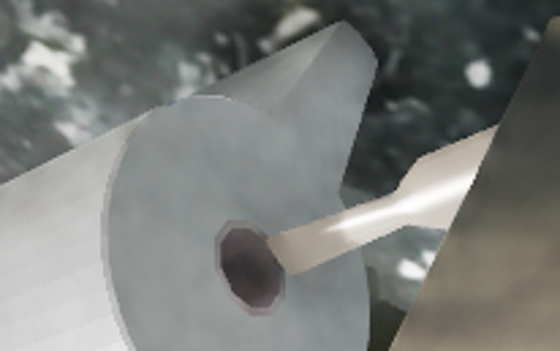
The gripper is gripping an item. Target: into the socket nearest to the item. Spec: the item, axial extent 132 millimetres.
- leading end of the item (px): (279, 257)
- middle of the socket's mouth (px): (250, 267)
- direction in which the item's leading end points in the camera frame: [-0.78, 0.37, 0.51]
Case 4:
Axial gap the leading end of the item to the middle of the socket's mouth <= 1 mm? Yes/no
no
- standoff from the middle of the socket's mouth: 3.5 mm
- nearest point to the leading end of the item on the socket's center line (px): (271, 260)
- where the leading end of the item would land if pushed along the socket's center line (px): (258, 264)
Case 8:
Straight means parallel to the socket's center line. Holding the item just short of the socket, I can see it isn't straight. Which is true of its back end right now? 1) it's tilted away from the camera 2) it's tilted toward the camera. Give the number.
1
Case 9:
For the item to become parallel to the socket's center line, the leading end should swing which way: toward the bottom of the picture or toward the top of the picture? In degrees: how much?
2° up
